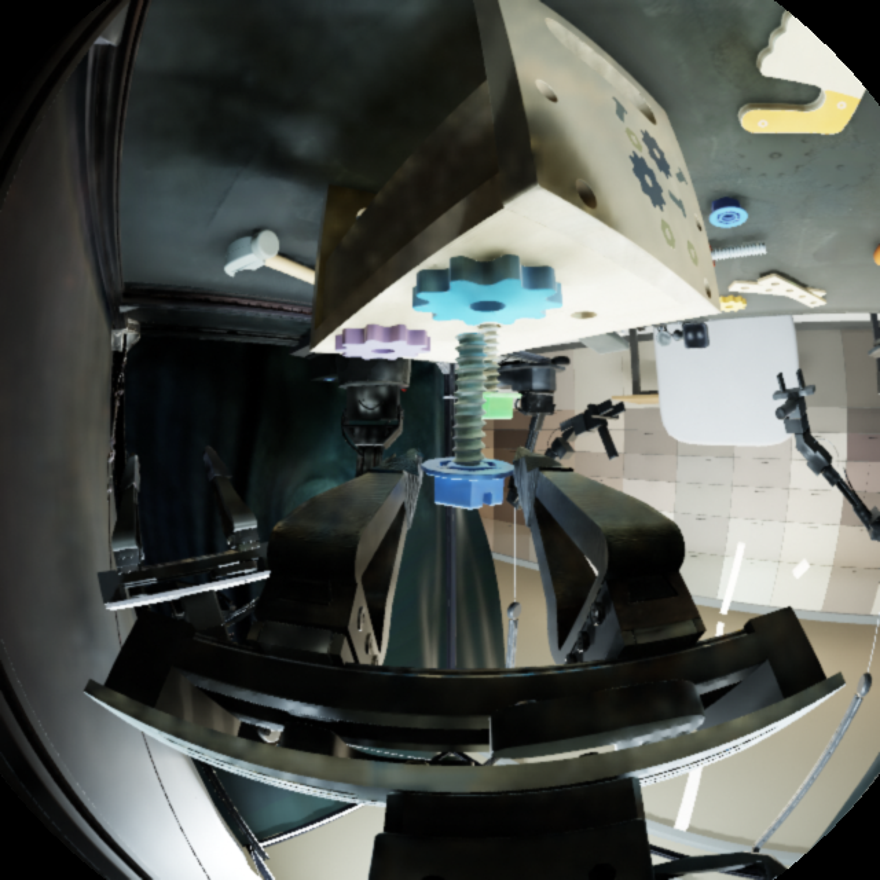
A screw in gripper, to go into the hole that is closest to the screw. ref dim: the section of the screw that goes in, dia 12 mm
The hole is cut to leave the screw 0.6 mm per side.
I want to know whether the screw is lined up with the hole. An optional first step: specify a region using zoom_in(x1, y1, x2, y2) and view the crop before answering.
zoom_in(390, 240, 610, 460)
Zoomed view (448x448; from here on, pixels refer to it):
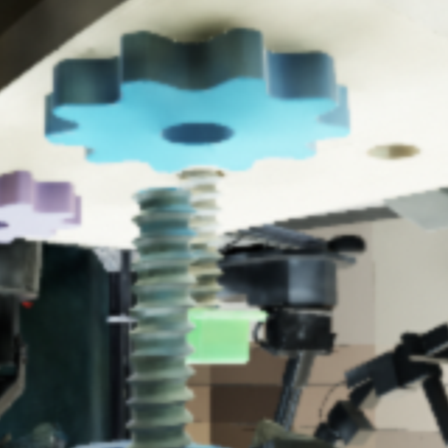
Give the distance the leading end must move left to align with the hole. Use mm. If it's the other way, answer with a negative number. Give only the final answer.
-6.4
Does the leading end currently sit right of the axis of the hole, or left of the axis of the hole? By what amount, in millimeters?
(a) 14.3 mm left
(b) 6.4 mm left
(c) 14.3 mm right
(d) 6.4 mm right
b
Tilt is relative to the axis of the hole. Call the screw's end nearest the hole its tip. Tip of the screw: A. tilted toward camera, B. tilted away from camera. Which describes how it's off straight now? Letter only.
A
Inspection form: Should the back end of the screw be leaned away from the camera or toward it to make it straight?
The back end should be leaned 4.8° toward the camera.
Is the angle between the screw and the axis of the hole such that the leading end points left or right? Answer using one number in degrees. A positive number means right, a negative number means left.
2.3
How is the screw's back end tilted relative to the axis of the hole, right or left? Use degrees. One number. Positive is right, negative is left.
-2.3
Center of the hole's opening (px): (197, 134)
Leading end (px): (162, 190)
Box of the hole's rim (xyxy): [159, 122, 235, 145]
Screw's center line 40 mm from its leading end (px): (156, 418)
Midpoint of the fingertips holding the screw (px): (156, 435)
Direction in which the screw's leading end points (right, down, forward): [0.02, -0.99, -0.12]
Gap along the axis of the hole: 10.0 mm
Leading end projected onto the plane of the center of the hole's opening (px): (160, 136)
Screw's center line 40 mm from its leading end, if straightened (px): (165, 420)
